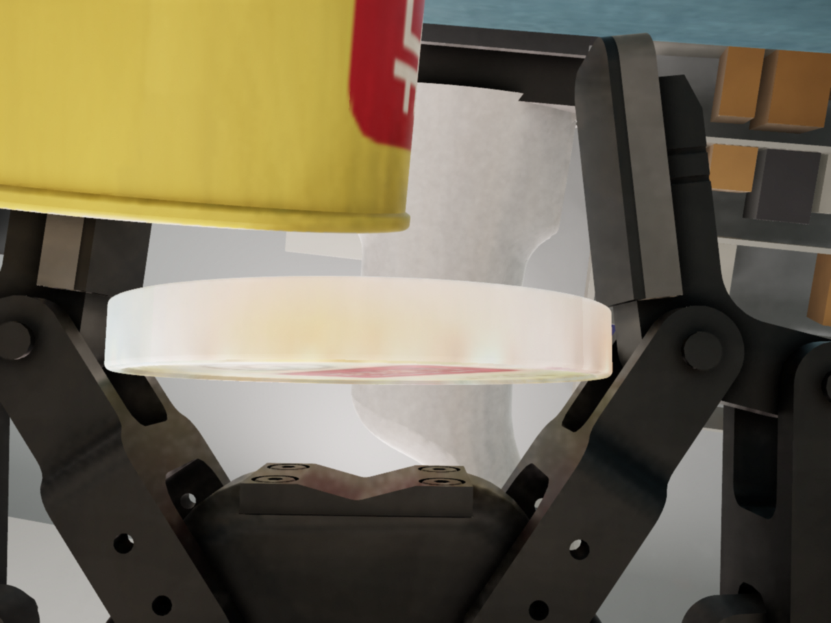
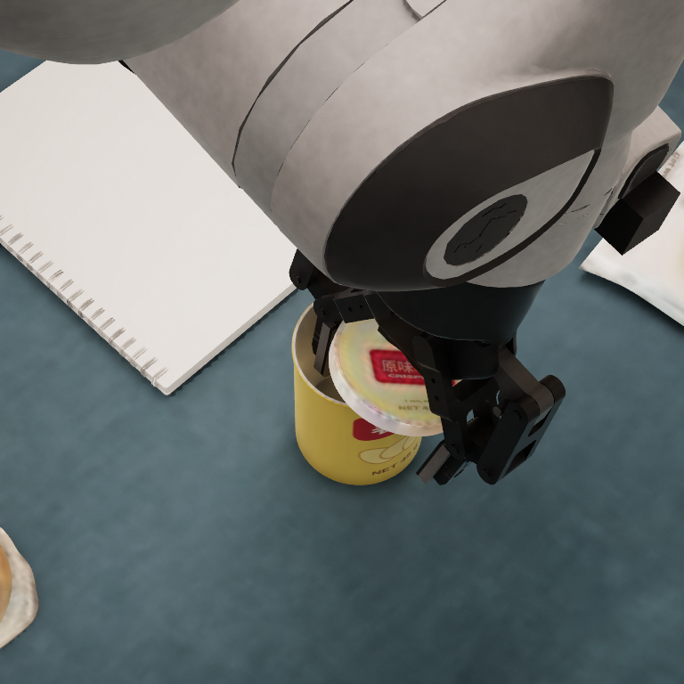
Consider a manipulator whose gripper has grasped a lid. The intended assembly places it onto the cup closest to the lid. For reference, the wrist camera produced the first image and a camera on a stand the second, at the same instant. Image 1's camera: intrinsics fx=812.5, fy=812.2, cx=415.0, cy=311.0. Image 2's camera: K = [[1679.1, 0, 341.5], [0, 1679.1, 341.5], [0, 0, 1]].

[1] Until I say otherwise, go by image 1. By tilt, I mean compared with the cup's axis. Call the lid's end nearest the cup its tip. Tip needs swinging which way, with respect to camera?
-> Toward the camera.
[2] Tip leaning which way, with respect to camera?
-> Away from the camera.
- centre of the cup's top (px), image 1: (175, 207)
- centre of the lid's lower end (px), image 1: (364, 315)
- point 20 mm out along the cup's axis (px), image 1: (168, 344)
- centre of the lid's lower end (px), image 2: (402, 372)
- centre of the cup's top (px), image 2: (362, 345)
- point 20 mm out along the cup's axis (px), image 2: (363, 323)
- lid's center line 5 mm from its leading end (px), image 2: (406, 365)
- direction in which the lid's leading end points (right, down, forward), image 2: [-0.27, 0.59, 0.76]
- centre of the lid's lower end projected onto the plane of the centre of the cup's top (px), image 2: (401, 385)
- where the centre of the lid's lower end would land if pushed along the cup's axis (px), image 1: (372, 226)
